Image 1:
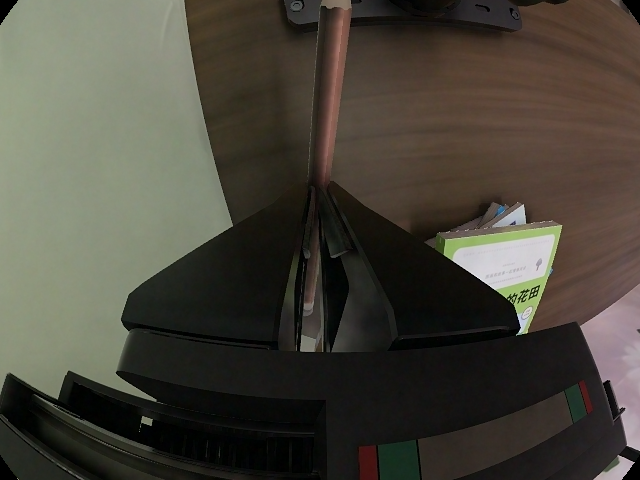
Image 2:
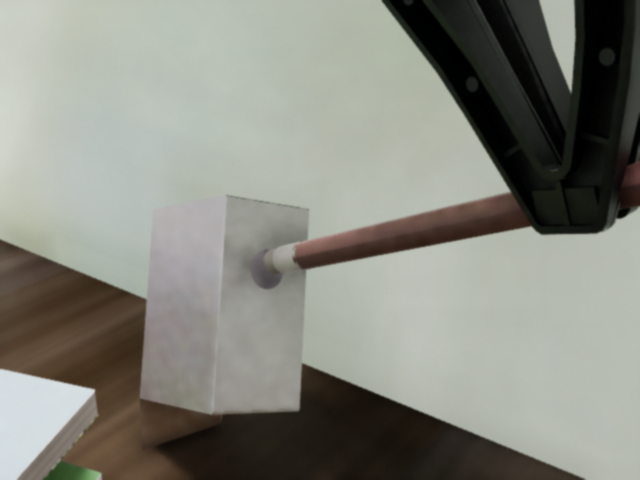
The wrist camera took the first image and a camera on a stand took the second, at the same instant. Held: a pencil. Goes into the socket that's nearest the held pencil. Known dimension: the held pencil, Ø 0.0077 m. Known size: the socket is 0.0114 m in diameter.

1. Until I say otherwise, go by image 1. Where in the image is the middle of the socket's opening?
[304, 308]
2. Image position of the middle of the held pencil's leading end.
[307, 308]
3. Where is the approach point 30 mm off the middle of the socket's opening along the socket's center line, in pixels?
[306, 285]
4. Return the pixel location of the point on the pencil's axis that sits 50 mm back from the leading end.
[310, 270]
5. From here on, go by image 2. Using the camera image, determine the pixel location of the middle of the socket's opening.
[267, 269]
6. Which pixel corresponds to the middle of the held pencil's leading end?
[271, 262]
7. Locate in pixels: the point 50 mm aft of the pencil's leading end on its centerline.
[395, 235]
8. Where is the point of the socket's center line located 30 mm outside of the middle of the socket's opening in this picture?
[334, 265]
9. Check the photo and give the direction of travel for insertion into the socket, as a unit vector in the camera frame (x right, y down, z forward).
[-0.63, 0.06, 0.78]
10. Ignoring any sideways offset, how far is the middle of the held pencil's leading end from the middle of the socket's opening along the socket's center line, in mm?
5.1 mm
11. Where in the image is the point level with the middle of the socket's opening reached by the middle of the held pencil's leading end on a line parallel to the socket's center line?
[261, 263]
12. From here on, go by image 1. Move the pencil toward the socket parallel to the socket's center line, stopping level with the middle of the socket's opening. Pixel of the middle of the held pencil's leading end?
[306, 311]
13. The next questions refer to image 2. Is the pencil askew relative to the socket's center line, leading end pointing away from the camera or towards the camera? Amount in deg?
0°
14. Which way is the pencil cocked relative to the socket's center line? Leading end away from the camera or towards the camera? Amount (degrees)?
0°
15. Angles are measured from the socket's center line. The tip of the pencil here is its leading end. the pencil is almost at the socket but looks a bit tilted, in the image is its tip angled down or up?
its tip is angled down.
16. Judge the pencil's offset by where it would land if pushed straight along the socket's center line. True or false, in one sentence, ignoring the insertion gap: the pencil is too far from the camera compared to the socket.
False, it is not too far from the camera.
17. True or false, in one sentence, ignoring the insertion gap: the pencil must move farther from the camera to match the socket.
True, it must move farther from the camera.
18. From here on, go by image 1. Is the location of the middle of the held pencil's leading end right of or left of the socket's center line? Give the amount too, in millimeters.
Right, 1.6 mm
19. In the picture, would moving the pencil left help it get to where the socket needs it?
Yes
